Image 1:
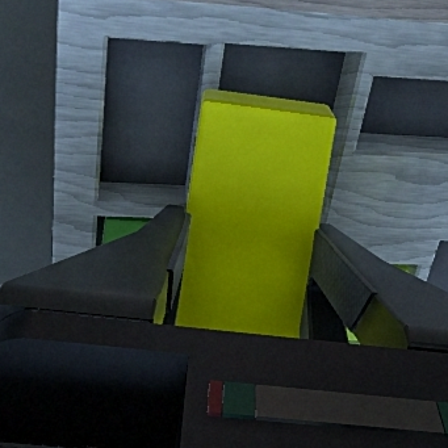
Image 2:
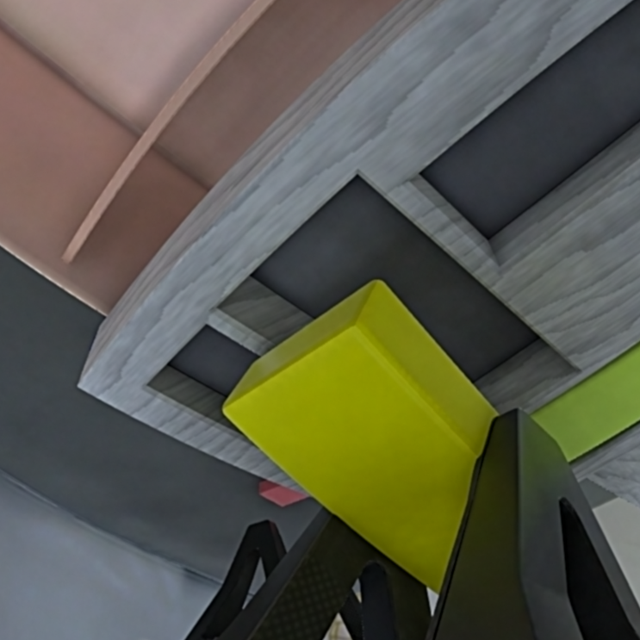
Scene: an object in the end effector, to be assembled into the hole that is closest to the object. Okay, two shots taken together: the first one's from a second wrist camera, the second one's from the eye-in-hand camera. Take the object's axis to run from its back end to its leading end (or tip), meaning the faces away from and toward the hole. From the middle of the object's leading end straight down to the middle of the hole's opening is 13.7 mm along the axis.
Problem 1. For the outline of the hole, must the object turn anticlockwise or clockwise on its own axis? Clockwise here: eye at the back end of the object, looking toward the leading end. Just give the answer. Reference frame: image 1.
anticlockwise

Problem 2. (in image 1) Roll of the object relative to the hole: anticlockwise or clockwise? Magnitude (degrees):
clockwise, 1.9 degrees

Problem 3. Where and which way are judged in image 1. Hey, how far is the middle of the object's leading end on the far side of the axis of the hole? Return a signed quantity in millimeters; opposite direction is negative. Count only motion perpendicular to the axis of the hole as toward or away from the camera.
5.2

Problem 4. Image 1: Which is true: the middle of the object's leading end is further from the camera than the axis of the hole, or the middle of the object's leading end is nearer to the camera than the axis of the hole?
further

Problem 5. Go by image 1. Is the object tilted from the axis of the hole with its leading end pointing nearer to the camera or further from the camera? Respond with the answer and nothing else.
further
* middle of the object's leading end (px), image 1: (248, 219)
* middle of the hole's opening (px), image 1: (274, 158)
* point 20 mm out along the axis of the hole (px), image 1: (285, 214)
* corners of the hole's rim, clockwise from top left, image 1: (223, 42), (365, 53), (317, 255), (193, 252)
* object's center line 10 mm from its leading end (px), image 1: (249, 235)
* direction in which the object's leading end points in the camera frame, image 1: [-0.09, -0.15, 0.98]
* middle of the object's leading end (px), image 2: (430, 448)
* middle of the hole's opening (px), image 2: (419, 348)
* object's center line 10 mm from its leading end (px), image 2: (420, 493)
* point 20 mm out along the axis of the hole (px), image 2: (440, 447)
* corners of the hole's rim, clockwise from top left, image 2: (211, 311), (357, 171), (581, 371), (455, 450)
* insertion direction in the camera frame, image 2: [-0.15, -0.60, 0.78]
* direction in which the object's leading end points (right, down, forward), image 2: [0.17, -0.42, 0.89]
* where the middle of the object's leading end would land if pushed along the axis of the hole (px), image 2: (417, 385)
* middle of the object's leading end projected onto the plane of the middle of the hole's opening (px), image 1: (243, 181)
